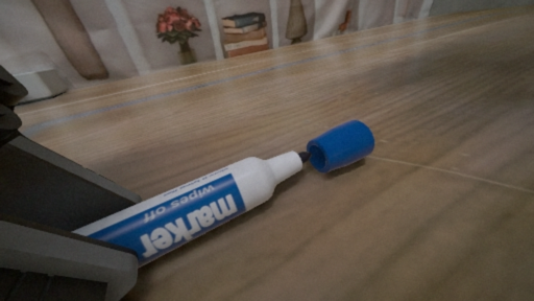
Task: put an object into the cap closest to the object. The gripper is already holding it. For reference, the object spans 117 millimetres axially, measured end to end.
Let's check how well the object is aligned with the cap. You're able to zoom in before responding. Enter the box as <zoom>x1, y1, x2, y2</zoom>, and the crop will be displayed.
<zoom>240, 80, 350, 190</zoom>
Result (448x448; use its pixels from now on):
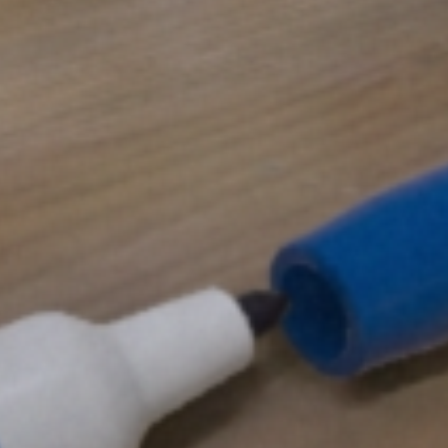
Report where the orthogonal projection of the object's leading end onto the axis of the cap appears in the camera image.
(311, 312)
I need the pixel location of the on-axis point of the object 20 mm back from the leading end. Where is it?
(134, 372)
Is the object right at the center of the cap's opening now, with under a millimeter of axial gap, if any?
yes
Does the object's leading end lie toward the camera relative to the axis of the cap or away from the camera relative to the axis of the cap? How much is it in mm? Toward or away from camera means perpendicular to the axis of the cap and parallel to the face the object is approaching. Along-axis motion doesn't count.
2.1 mm away
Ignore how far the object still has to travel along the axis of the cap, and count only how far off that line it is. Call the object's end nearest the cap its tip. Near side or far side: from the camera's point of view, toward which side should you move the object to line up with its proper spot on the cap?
Near side
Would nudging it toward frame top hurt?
Yes
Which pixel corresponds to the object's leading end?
(293, 297)
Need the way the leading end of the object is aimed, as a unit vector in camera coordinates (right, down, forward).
[0.87, -0.37, 0.32]
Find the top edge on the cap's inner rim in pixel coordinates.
(289, 266)
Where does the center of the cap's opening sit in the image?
(311, 312)
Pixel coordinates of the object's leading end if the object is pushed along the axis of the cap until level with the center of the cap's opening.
(293, 297)
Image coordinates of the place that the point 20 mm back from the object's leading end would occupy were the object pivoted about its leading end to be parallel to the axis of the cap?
(131, 369)
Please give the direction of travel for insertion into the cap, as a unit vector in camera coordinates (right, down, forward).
[0.88, -0.35, 0.31]
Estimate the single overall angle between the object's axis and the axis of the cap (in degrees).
1
